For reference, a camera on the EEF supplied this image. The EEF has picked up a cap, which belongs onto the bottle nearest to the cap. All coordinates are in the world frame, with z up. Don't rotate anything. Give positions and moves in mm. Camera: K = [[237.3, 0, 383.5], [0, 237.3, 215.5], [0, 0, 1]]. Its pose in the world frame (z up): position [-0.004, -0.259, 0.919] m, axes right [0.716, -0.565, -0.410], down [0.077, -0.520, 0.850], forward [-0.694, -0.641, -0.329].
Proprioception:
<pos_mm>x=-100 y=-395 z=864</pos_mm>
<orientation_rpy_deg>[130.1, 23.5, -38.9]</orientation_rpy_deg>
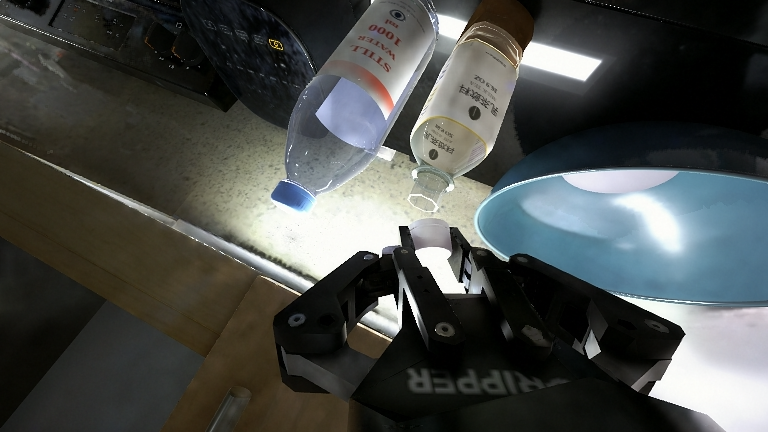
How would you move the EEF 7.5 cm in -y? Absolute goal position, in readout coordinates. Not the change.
x=-100 y=-470 z=864
